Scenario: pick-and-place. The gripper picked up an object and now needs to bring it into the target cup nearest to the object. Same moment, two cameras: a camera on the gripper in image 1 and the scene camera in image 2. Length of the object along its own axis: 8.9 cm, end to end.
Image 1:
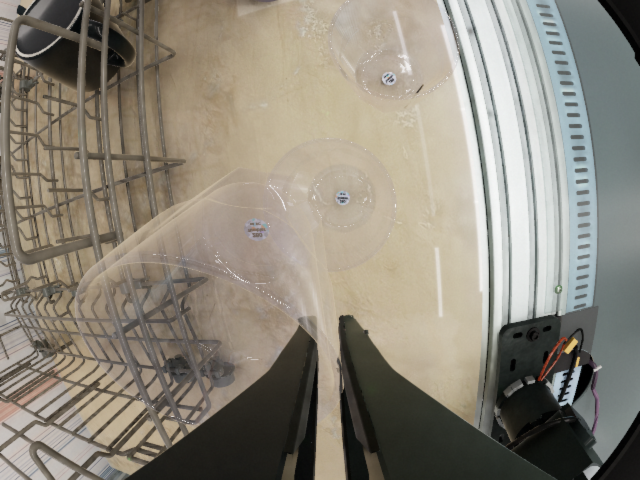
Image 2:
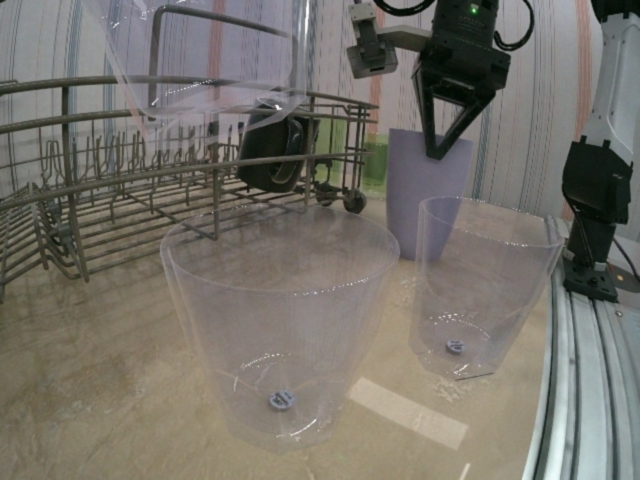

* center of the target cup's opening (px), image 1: [327, 205]
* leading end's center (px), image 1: [257, 226]
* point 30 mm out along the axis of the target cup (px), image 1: [318, 210]
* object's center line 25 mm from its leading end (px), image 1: [245, 253]
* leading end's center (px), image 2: [222, 115]
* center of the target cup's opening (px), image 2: [279, 232]
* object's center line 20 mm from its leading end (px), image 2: [210, 65]
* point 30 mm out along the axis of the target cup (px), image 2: [281, 145]
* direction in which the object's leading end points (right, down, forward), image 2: [0.11, 0.76, 0.63]
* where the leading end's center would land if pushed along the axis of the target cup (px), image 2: [224, 216]
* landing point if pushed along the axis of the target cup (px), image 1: [281, 217]
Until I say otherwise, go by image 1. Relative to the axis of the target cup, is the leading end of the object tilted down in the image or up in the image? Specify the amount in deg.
20° up
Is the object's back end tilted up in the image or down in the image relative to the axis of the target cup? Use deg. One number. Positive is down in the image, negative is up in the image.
20
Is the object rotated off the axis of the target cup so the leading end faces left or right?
left
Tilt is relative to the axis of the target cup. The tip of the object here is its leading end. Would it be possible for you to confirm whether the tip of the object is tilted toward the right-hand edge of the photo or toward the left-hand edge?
It is tilted toward the left-hand edge.
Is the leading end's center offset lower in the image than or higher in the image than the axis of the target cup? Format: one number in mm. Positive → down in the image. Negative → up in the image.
7.3
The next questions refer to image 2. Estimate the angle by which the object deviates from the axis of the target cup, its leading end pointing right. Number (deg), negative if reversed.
13
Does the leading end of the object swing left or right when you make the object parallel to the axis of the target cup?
left
